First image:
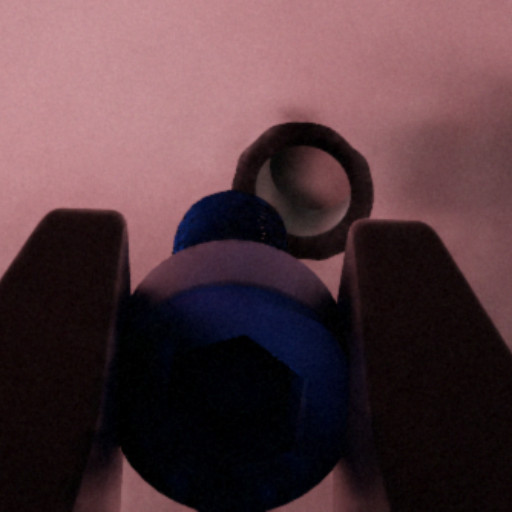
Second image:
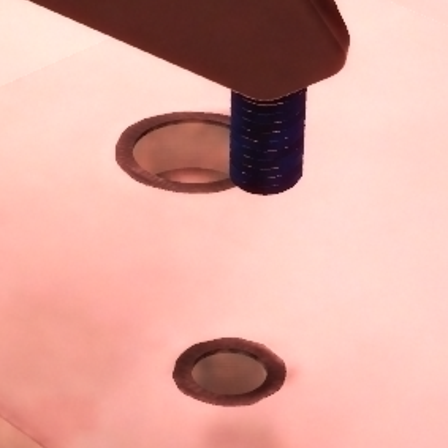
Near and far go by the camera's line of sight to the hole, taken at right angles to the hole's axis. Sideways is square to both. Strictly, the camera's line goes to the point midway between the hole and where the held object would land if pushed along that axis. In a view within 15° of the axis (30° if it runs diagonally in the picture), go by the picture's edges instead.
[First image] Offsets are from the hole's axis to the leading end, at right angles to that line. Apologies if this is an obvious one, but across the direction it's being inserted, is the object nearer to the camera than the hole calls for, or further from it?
nearer

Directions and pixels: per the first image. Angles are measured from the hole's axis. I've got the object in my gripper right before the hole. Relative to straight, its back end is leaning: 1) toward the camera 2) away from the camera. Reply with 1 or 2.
1

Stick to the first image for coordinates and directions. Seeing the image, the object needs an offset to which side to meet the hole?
The right

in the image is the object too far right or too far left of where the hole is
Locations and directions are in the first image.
too far left

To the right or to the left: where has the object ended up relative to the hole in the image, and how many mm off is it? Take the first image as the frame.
To the left, 3 mm

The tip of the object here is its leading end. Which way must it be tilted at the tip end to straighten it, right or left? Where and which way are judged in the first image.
right

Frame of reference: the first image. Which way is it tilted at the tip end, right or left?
left
